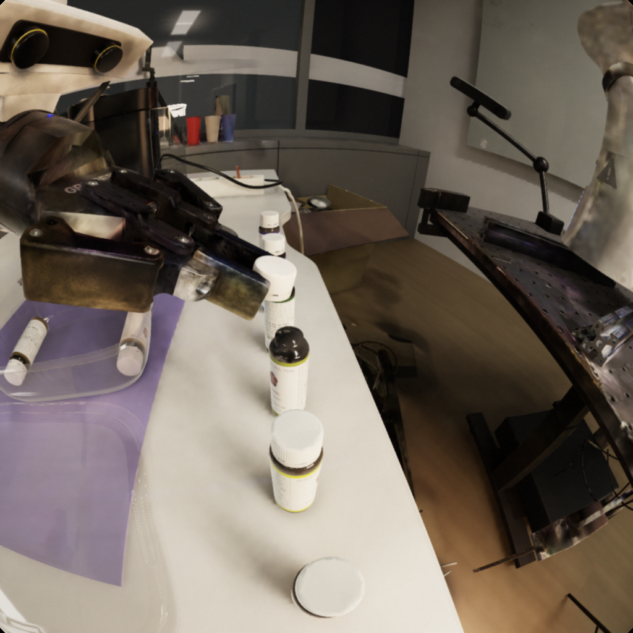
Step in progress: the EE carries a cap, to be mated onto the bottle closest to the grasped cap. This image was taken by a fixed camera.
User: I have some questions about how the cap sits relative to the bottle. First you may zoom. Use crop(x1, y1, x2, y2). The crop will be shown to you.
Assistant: crop(180, 230, 320, 370)
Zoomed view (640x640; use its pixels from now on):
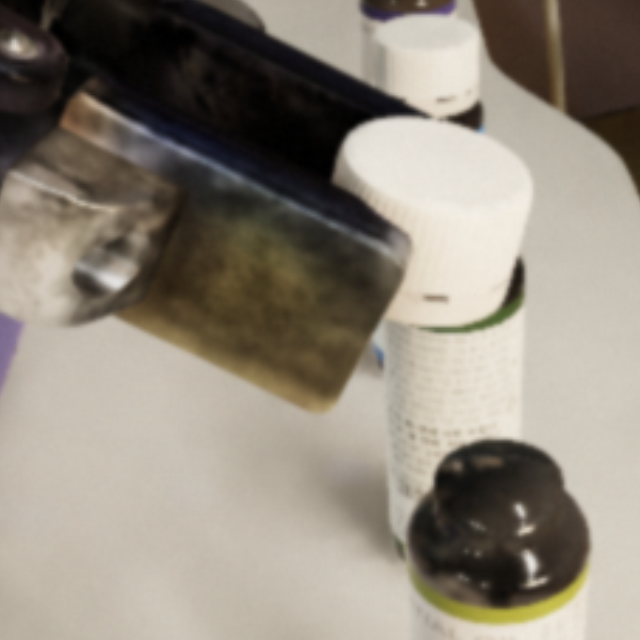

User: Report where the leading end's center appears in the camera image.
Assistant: (411, 270)

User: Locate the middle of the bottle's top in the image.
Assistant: (498, 479)

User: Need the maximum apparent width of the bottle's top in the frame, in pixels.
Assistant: 131

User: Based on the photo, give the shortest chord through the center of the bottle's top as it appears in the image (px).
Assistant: 84

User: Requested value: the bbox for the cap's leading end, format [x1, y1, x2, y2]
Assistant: [315, 218, 505, 328]

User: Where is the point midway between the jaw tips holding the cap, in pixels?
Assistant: (397, 266)

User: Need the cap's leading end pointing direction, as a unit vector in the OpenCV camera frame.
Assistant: [-0.28, 0.78, 0.56]

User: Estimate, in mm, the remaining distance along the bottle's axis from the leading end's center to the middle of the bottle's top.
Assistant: 31 mm

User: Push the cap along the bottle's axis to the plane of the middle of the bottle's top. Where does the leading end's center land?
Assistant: (416, 483)

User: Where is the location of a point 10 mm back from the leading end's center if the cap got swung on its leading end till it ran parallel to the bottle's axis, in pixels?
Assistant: (410, 190)

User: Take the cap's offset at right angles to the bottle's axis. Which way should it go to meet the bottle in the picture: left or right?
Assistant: Right

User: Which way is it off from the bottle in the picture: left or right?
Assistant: Left

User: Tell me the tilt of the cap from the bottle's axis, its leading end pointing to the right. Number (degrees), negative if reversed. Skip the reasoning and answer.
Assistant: -12

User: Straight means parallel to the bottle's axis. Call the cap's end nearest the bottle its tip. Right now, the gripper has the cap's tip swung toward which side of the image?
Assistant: Left
